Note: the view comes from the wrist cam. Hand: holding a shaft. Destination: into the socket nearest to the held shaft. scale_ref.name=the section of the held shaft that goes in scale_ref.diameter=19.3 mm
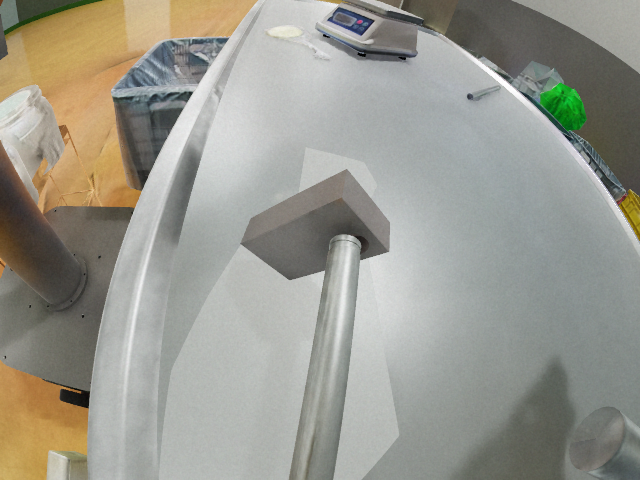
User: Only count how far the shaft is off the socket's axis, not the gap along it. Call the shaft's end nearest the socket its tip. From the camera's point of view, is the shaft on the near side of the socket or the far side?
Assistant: The near side.

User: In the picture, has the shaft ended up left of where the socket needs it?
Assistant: Yes

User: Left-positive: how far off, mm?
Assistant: 4.5 mm

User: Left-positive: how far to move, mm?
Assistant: -4.5 mm
